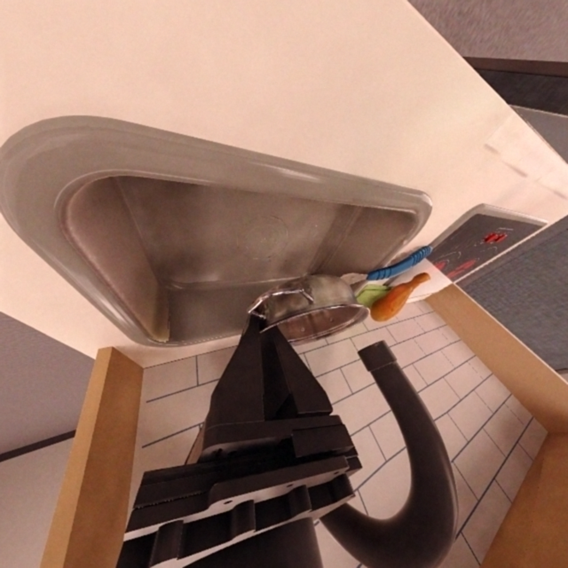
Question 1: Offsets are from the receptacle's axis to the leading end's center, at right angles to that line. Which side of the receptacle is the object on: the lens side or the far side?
the far side
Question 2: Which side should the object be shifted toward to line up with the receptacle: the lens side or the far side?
the lens side
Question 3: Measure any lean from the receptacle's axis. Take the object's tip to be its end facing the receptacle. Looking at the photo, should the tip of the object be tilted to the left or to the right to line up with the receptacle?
To the left.
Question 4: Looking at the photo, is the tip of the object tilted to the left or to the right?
To the right.
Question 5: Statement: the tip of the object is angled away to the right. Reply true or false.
true
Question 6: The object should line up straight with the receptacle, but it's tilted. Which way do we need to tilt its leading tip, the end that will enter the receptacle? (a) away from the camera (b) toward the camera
a
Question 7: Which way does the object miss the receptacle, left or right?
right
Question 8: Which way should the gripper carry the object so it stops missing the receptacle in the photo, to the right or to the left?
It should carry it to the left.
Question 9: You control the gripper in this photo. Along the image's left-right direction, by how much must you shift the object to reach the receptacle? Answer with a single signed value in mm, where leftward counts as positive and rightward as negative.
+9.7 mm
